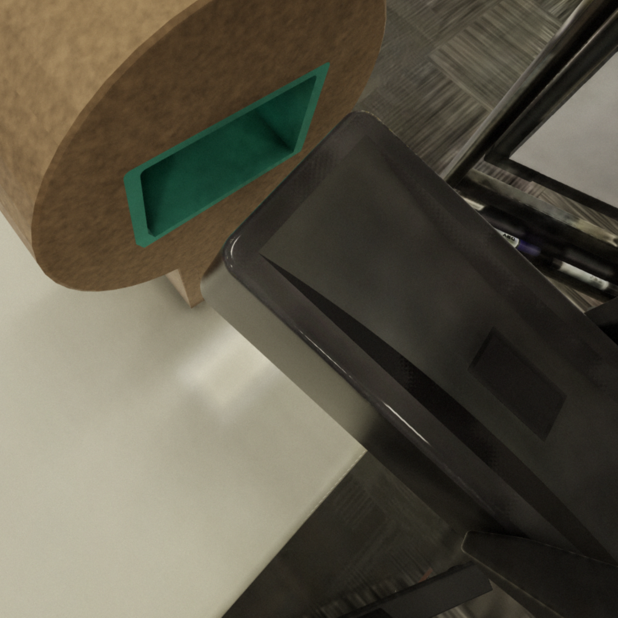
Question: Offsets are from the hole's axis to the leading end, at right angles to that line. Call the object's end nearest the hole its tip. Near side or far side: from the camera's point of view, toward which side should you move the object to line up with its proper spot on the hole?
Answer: Far side
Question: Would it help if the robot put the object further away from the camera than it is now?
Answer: Yes
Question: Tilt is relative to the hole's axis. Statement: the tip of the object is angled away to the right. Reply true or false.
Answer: false
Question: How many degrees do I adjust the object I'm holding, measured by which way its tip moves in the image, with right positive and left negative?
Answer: 5.9°
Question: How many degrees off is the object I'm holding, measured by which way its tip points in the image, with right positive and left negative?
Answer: -5.9°
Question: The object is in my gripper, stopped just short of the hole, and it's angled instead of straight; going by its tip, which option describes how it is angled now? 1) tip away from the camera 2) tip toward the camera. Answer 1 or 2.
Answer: 2
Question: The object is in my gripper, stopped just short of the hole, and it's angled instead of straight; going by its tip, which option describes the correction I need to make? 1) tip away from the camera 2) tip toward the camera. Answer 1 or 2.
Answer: 1
